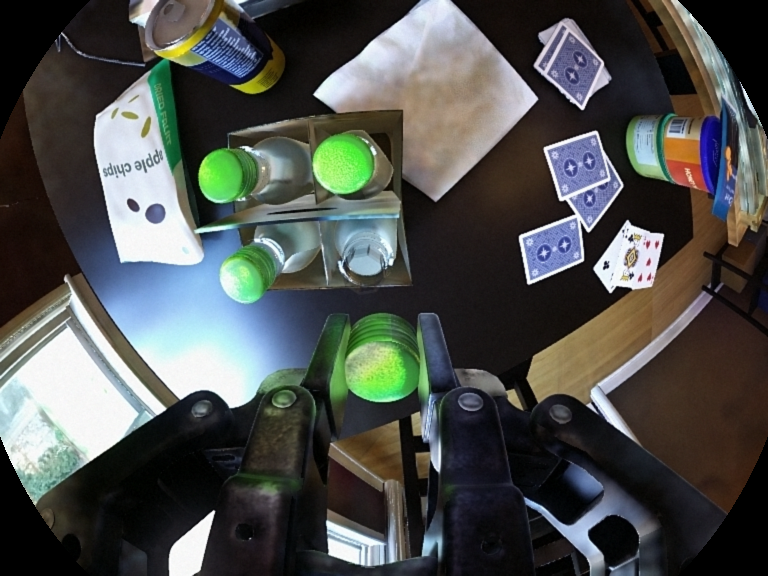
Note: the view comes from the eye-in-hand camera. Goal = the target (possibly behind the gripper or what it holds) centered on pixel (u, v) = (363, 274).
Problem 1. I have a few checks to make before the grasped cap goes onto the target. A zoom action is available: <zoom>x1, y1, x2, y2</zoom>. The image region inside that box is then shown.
<zoom>300, 210, 520, 430</zoom>
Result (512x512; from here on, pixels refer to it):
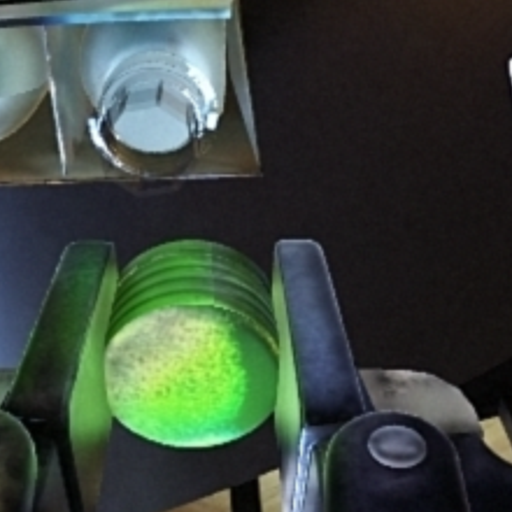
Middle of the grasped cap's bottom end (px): x=191, y=312
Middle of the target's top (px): x=148, y=150
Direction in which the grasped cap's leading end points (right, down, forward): [0.00, -0.38, 0.93]
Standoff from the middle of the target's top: 35.1 mm
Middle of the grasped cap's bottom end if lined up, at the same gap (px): x=137, y=238
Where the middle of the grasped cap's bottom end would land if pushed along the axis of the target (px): x=189, y=210

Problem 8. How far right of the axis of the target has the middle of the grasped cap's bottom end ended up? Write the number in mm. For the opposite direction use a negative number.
8.5

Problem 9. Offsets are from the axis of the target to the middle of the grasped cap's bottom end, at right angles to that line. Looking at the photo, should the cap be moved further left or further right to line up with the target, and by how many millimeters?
Further left, 8.5 mm

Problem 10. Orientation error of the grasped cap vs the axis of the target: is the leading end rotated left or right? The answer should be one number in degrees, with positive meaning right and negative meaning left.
1

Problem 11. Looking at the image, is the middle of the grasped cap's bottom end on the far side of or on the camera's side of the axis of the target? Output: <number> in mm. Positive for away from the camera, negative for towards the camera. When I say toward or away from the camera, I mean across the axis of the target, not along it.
12.7

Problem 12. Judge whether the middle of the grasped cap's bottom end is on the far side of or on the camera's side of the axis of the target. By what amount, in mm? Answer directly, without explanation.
Far side, 12.7 mm
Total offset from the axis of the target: 15.3 mm
